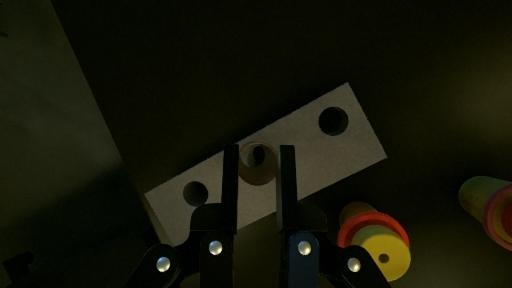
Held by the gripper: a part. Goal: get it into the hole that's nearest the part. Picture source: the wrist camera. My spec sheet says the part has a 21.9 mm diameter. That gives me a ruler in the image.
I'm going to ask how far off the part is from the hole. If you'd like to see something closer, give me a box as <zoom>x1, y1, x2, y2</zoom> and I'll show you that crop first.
<zoom>190, 100, 290, 200</zoom>
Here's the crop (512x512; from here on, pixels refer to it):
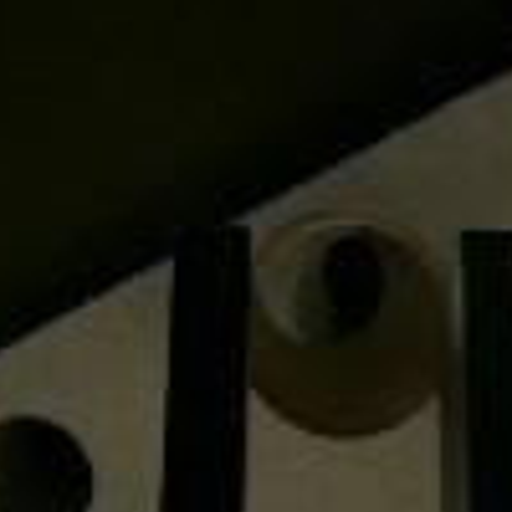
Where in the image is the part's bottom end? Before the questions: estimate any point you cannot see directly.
(321, 281)
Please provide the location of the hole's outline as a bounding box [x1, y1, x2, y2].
[293, 234, 434, 375]
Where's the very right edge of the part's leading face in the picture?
(391, 282)
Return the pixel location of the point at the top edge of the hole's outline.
(363, 234)
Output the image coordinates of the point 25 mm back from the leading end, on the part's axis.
(326, 291)
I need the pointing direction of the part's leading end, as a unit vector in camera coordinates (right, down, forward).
[-0.04, -0.01, 1.00]
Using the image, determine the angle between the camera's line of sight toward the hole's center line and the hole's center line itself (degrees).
13
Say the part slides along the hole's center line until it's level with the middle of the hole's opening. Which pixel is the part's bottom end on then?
(331, 271)
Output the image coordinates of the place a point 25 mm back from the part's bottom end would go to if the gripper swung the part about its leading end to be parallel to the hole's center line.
(293, 311)
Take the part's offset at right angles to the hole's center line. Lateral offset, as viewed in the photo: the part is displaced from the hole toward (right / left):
Left
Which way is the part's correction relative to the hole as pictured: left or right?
Right
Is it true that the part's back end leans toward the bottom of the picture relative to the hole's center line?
no
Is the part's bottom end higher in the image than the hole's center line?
yes
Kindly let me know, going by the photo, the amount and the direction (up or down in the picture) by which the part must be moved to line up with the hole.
Down, 5.5 mm
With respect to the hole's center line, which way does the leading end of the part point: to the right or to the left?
left
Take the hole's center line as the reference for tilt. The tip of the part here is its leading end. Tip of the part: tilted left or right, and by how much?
Left by 10°
